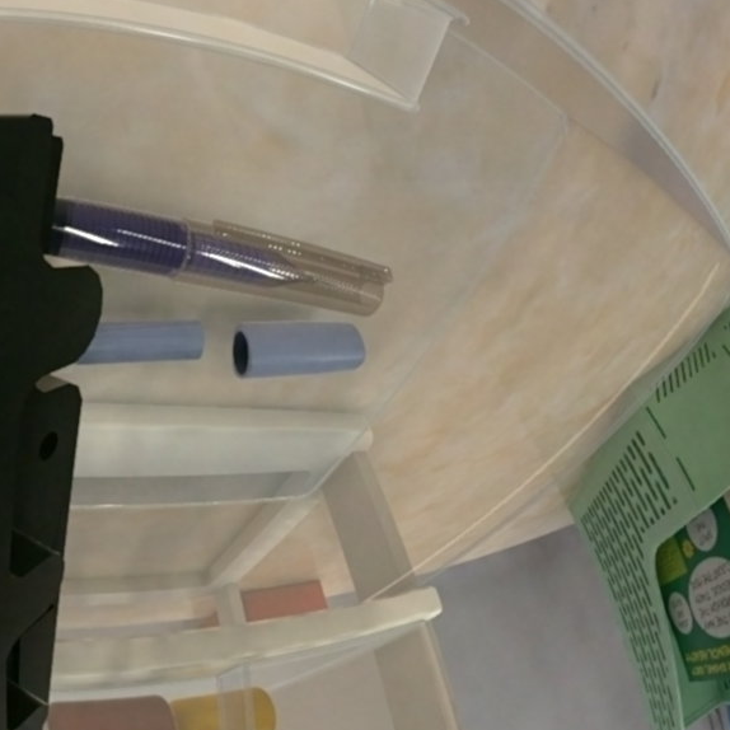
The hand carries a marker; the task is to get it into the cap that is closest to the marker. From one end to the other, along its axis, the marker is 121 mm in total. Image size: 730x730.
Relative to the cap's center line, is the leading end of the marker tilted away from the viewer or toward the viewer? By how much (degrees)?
7 degrees away
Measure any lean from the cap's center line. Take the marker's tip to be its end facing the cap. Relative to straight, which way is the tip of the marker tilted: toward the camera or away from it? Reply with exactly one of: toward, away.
away
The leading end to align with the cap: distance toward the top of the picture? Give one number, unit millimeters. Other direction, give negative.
-3.5
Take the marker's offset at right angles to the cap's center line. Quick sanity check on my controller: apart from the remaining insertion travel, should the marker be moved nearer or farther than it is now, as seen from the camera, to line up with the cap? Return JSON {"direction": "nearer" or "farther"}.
{"direction": "nearer"}
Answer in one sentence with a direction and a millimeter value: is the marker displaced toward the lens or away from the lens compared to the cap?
It is displaced 1.8 mm away from the lens.
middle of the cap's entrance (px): [240, 353]
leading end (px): [196, 339]
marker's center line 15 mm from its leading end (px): [131, 341]
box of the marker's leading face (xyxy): [188, 318, 204, 359]
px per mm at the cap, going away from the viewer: 1.6
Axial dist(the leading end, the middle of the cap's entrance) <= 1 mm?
no
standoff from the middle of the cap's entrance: 9.8 mm
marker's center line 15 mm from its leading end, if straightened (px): [129, 342]
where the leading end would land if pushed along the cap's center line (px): [237, 337]
